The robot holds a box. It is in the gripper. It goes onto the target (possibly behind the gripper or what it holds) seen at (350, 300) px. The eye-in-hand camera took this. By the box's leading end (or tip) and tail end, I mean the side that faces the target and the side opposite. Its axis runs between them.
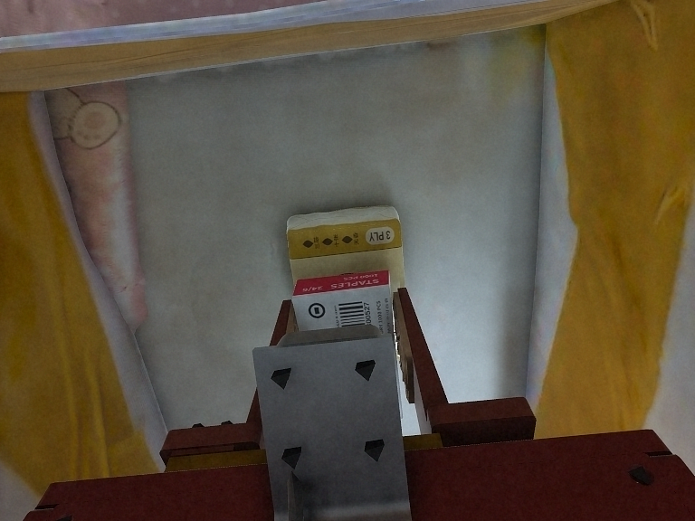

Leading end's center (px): [351, 341]
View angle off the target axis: 28 degrees
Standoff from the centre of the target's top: 18.8 mm
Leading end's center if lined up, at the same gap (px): [350, 320]
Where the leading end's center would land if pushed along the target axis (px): [350, 319]

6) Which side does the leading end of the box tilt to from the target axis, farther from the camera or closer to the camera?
Closer

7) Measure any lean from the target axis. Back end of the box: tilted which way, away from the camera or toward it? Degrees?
Away from the camera, 3°

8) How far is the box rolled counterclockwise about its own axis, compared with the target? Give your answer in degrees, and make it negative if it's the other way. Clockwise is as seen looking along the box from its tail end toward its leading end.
0

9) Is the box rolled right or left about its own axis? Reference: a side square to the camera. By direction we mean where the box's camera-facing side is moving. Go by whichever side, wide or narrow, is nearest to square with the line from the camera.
Left

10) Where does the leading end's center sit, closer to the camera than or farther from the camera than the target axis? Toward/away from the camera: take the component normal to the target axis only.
Farther

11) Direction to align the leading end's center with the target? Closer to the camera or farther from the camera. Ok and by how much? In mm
Closer, 10.6 mm
